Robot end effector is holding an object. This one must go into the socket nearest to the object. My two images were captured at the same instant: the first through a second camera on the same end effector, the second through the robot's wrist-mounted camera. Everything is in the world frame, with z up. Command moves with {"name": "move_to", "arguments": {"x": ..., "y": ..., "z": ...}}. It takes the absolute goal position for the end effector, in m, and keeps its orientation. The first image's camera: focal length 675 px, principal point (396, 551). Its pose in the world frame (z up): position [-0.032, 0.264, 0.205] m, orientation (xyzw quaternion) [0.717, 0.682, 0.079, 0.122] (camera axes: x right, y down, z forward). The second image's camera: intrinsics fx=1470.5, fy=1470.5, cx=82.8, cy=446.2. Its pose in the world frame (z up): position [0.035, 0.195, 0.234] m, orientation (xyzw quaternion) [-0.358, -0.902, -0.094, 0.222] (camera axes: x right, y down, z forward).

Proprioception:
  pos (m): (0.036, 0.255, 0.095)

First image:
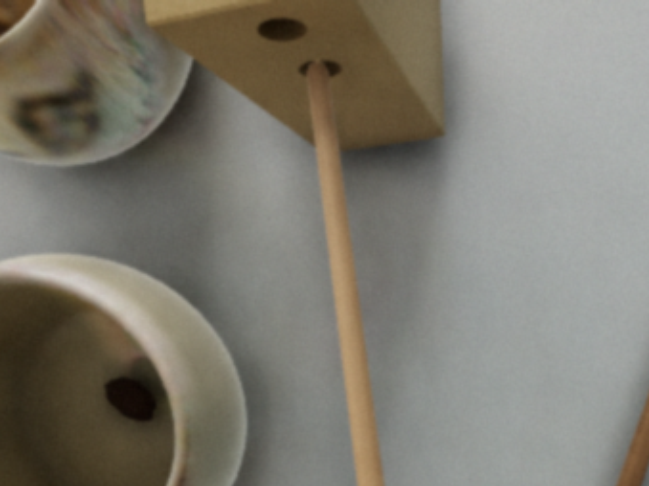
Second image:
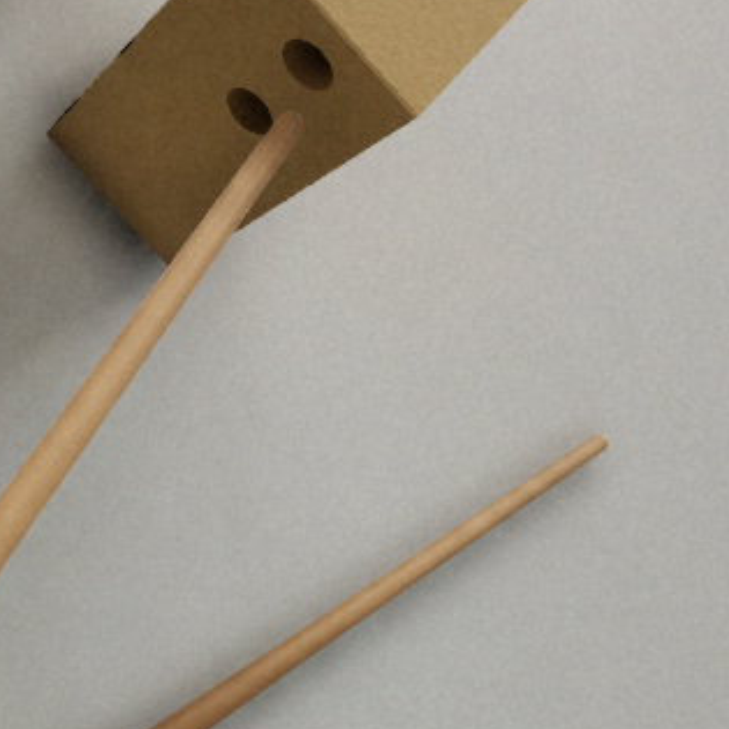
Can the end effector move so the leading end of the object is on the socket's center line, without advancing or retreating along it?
{"name": "move_to", "arguments": {"x": 0.036, "y": 0.250, "z": 0.098}}
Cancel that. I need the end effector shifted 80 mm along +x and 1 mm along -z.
{"name": "move_to", "arguments": {"x": 0.116, "y": 0.255, "z": 0.094}}
